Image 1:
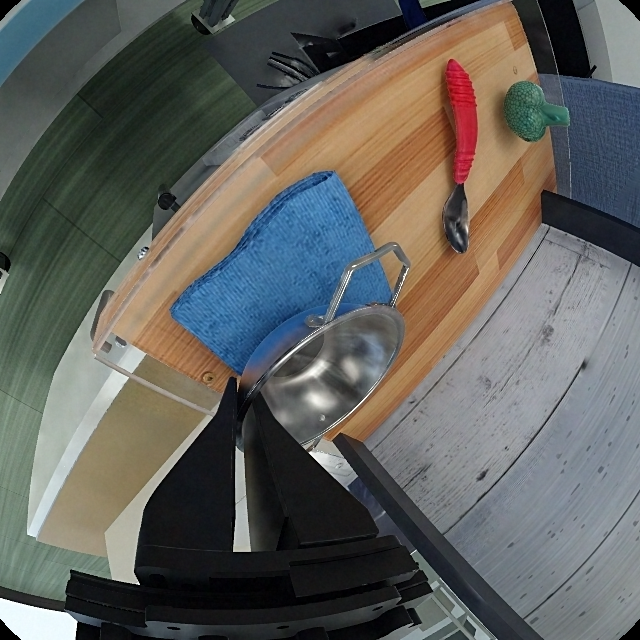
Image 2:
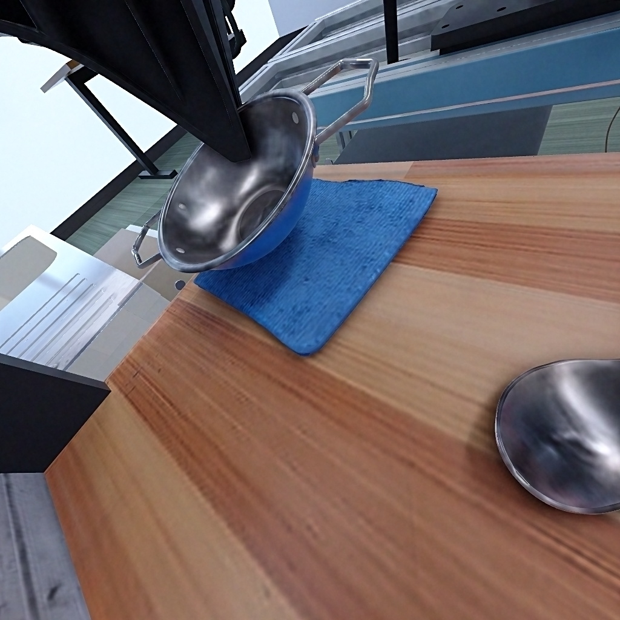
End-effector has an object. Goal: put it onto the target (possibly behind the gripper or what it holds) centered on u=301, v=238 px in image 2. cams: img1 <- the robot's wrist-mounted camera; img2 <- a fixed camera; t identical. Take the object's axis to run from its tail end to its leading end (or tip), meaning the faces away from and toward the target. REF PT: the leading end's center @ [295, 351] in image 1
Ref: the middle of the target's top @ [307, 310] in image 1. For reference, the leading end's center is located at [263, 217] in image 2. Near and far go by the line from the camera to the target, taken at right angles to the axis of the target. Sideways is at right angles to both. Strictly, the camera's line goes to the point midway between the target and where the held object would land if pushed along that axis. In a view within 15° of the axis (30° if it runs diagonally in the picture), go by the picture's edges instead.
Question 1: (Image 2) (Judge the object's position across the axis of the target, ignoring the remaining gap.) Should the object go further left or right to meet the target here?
right
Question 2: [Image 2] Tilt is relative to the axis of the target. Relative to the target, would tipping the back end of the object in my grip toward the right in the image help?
Yes
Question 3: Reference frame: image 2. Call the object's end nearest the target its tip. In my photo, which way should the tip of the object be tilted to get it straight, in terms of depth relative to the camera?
Toward the camera
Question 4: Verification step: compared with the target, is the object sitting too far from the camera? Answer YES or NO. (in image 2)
YES
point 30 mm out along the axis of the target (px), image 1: [337, 338]
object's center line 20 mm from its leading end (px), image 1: [318, 379]
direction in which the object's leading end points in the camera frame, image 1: [-0.57, -0.60, 0.56]
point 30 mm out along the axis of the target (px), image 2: [277, 190]
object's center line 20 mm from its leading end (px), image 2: [237, 191]
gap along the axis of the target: 13.8 mm
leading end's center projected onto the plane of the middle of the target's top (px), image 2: [274, 235]
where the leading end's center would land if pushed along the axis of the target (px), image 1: [284, 338]
